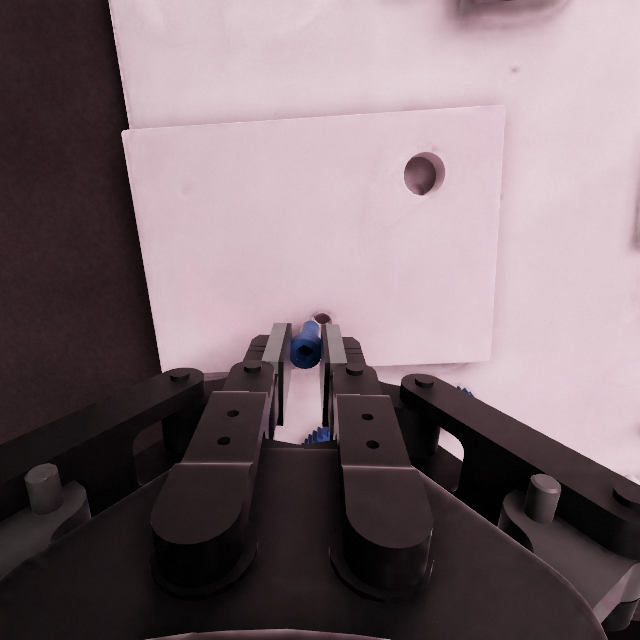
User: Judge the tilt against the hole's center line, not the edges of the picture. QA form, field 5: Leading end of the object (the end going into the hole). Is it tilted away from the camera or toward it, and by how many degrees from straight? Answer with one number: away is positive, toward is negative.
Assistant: -4°
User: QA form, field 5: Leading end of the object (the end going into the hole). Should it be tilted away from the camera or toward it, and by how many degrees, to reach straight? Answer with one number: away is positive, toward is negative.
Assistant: 4°
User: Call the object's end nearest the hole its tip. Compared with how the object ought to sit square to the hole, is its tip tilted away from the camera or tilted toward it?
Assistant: Toward it
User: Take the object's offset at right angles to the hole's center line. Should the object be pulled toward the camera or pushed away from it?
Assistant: pulled
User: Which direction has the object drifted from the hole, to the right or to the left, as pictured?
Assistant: It has drifted to the left.
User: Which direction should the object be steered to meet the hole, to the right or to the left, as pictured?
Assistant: It should be steered to the right.
